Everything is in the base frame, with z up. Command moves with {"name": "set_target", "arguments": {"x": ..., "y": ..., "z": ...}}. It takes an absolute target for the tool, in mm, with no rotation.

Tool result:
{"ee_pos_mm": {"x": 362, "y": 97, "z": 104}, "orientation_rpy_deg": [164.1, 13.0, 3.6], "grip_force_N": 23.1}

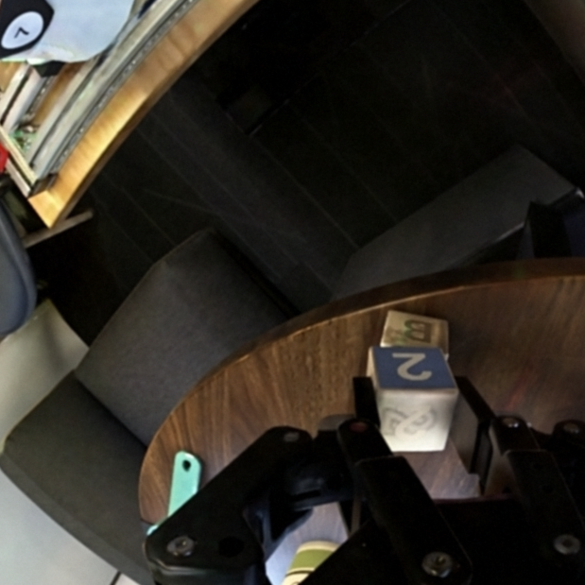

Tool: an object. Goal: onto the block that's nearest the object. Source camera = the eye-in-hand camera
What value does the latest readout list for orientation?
[164.1, 13.0, 3.6]
